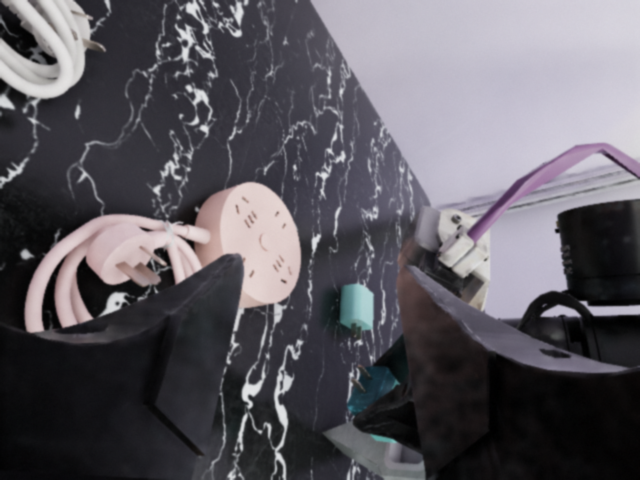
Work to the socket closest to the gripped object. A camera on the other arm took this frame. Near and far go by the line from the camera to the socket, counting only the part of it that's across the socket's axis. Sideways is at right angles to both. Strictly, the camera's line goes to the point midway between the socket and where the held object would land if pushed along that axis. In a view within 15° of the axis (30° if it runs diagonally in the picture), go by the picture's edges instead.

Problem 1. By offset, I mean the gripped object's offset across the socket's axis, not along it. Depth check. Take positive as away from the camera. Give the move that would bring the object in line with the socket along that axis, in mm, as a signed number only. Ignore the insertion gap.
-1.7
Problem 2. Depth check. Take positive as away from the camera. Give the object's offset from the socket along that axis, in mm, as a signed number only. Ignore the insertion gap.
+1.7
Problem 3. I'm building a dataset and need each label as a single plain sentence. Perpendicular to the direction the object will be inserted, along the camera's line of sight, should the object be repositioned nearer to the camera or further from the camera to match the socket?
It should be repositioned nearer to the camera.
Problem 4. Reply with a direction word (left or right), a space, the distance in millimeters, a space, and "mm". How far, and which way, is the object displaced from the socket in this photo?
left 1.6 mm
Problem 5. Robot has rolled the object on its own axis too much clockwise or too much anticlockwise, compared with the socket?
clockwise
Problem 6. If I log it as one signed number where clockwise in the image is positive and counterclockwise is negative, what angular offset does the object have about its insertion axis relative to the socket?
9°
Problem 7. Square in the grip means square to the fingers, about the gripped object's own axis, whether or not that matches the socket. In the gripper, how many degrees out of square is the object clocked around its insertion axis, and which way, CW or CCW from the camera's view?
10° CW
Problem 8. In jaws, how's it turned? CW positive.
+10°
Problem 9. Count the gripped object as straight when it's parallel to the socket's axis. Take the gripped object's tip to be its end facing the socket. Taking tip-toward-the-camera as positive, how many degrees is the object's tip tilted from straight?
11 degrees
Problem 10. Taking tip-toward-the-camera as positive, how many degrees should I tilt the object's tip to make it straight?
-11 degrees
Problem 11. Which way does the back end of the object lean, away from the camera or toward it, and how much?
Away from the camera, 11 degrees.
